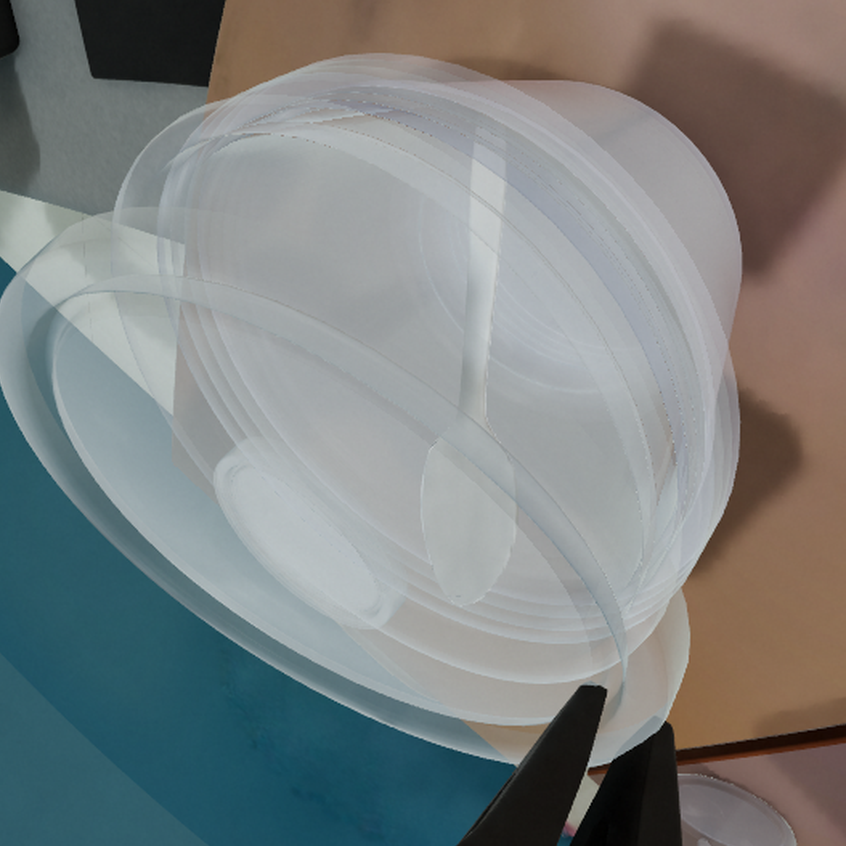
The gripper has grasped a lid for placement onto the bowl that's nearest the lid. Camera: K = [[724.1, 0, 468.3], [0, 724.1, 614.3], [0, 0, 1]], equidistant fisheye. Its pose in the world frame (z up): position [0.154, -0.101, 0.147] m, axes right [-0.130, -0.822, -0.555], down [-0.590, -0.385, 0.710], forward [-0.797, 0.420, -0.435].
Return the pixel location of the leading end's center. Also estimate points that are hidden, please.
(311,540)
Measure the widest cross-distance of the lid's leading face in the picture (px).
769
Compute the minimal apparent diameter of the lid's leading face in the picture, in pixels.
357
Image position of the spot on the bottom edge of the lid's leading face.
(580,735)
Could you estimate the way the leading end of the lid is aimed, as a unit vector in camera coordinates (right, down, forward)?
[0.43, -0.81, 0.40]
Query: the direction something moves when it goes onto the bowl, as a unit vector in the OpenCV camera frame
[0.55, -0.71, 0.43]
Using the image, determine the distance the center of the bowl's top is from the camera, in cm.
12.1 cm
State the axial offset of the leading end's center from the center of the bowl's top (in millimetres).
14.3
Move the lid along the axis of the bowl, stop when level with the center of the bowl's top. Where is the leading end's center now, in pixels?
(367,482)
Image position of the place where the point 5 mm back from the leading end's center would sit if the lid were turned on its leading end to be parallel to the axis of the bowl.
(290,561)
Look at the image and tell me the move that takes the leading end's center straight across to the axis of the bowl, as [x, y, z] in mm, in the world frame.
[5.4, 5.6, 0.0]
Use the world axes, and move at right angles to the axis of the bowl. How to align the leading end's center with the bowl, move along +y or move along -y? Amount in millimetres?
5.6 mm +y
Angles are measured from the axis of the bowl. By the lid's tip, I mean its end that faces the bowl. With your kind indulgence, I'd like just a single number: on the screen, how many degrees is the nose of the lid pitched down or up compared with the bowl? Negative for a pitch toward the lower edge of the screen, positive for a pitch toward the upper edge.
+9°
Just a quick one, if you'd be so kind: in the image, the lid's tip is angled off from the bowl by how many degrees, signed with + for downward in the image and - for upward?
-9°
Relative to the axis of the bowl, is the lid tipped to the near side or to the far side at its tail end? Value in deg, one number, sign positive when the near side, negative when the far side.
1
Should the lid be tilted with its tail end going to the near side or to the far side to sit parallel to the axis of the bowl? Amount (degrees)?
1° to the far side
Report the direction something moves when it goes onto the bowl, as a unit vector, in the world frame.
[0.00, 0.00, -1.00]
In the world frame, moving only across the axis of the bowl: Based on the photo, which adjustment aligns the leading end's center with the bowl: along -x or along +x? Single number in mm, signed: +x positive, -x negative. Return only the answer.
5.4
